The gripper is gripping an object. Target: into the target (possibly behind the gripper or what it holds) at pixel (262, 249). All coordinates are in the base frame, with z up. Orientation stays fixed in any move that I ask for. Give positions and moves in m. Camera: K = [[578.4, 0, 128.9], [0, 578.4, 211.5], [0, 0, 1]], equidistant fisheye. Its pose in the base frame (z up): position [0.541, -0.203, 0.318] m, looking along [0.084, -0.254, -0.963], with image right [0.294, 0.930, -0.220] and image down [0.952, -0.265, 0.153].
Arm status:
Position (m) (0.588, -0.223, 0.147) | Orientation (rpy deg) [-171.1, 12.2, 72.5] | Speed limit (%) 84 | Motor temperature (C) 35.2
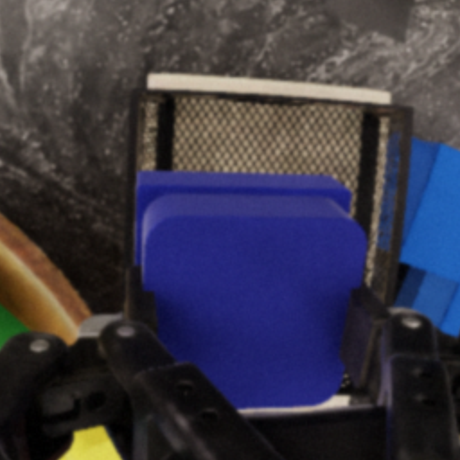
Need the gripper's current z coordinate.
0.147
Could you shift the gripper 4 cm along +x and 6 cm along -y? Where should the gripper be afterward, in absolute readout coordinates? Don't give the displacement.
(0.628, -0.283, 0.147)
